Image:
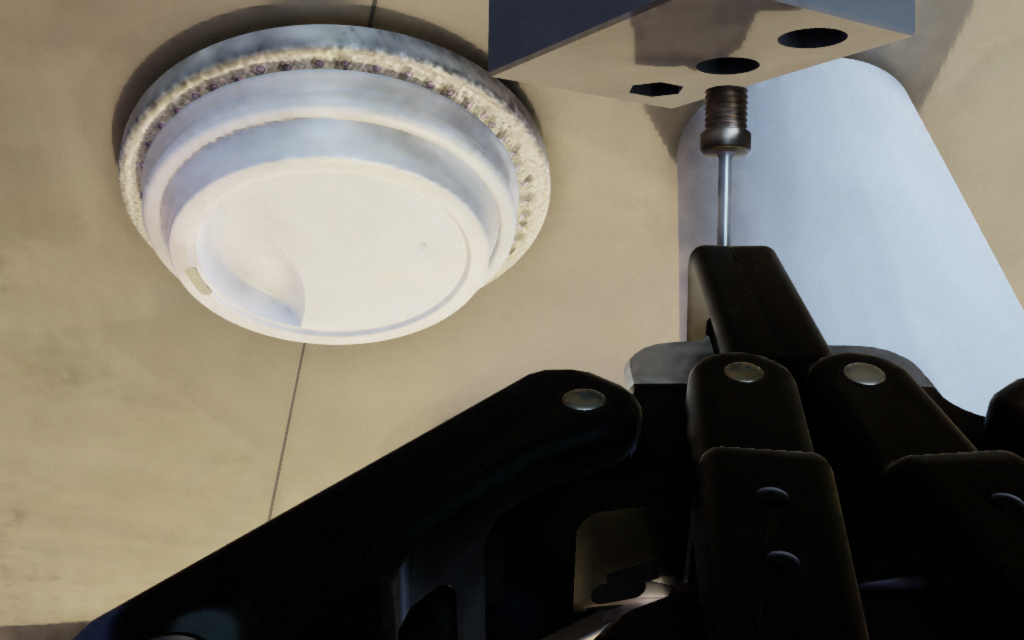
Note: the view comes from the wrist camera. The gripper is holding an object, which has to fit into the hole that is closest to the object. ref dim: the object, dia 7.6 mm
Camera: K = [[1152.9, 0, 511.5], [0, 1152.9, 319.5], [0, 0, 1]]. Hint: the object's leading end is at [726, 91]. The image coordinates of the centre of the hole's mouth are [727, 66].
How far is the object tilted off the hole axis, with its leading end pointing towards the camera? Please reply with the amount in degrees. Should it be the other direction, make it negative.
-3.3
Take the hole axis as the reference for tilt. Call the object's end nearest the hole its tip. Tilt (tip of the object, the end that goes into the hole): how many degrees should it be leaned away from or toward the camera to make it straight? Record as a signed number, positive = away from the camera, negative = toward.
-3.3°
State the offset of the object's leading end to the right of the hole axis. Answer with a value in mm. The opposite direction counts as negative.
0
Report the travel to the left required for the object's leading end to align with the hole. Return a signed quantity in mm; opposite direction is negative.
0
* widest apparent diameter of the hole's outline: 64 px
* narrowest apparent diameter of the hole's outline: 17 px
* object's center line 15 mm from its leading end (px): [724, 188]
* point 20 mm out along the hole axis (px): [726, 196]
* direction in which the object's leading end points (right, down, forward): [0.04, -0.99, 0.11]
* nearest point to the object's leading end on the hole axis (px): [727, 91]
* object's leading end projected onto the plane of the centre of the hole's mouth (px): [726, 66]
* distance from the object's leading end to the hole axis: 0 mm
